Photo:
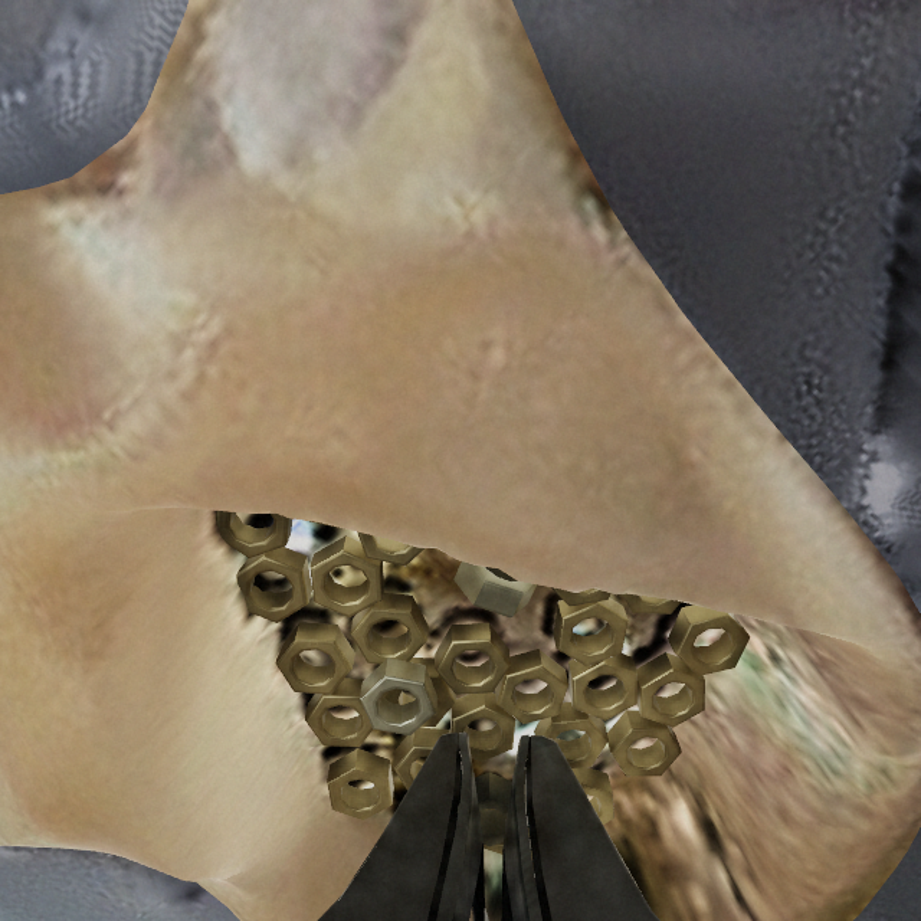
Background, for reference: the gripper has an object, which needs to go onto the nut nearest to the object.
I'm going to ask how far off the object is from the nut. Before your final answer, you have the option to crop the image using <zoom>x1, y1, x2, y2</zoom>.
<zoom>400, 710, 610, 920</zoom>
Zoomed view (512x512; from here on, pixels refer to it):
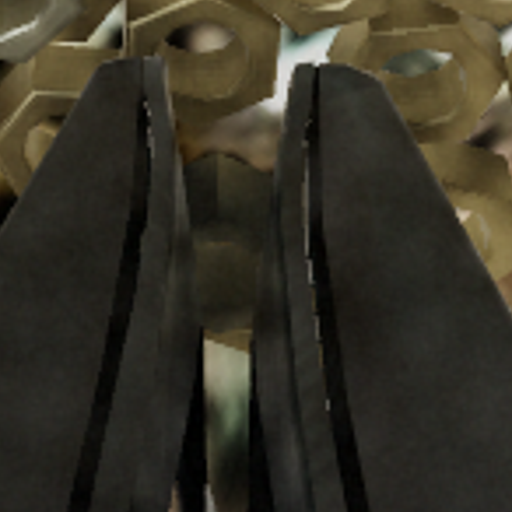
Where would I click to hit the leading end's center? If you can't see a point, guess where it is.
(218, 211)
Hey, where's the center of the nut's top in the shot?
(202, 63)
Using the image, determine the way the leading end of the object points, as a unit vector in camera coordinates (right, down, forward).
[0.04, -0.50, 0.86]
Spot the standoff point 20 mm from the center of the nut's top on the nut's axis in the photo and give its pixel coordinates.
(223, 397)
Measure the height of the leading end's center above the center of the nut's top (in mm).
5.5
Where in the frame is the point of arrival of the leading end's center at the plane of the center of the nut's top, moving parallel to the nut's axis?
(213, 129)
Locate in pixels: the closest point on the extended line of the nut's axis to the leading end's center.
(207, 142)
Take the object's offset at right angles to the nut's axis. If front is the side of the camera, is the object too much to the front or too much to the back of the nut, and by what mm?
Too much to the back, 4.4 mm.
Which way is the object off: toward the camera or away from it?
Away from the camera, 4.4 mm.
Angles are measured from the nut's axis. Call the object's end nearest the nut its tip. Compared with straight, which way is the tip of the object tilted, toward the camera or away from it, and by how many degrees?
Toward the camera, 7°
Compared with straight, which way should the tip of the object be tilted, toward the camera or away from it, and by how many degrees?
Away from the camera, 7°
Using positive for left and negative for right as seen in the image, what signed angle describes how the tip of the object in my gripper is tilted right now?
-4°
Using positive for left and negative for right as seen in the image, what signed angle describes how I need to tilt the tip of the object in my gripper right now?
4°
